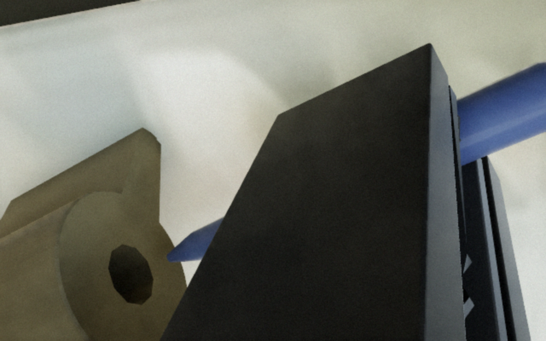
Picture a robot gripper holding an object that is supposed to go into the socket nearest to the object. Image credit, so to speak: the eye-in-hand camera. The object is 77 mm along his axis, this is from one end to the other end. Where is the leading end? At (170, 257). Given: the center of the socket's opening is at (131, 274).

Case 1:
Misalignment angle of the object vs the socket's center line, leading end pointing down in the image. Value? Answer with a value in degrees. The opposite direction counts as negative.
0

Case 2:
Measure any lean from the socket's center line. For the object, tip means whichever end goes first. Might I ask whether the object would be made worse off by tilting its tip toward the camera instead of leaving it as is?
No

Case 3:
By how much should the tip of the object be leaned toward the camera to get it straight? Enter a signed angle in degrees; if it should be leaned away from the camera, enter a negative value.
4°

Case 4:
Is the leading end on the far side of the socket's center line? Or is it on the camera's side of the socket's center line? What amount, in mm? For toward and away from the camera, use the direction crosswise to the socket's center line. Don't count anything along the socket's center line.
6 mm to the far side

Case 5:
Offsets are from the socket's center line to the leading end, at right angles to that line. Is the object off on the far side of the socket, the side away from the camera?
Yes

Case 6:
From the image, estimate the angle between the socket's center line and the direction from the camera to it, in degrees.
52

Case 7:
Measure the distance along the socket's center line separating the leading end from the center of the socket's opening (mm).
5

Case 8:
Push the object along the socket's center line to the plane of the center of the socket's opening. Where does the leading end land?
(149, 266)

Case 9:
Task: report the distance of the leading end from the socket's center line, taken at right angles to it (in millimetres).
6
